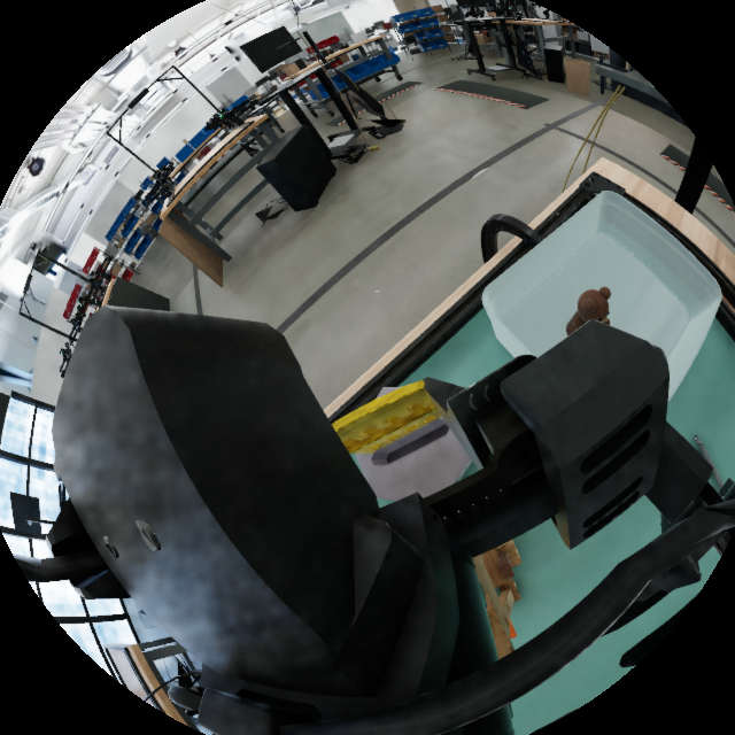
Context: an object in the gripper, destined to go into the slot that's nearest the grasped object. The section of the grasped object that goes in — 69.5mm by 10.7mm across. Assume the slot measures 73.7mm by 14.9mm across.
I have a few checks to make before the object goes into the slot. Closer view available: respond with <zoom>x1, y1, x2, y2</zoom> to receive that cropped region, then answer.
<zoom>310, 350, 470, 510</zoom>
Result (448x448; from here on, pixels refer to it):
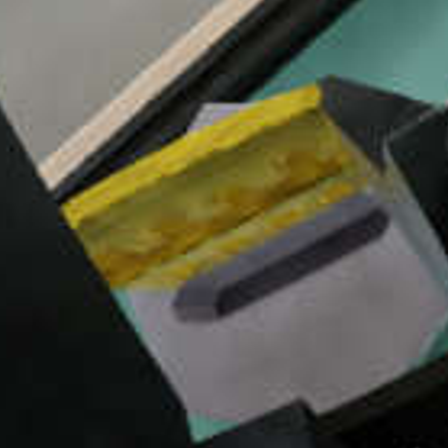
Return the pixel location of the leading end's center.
x=270, y=230
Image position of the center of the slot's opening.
x=278, y=262
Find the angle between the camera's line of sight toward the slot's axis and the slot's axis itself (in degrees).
16.0°
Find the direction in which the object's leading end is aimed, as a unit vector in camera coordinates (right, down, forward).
[0.39, 0.31, 0.87]
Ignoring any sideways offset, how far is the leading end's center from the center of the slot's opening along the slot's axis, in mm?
Hard to tell at this size: about 10 to 35 mm. A closer look would help.
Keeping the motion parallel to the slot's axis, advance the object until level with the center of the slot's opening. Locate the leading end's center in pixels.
x=285, y=235
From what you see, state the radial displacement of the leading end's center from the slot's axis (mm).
8 mm
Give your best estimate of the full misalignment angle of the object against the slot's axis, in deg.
1.5°
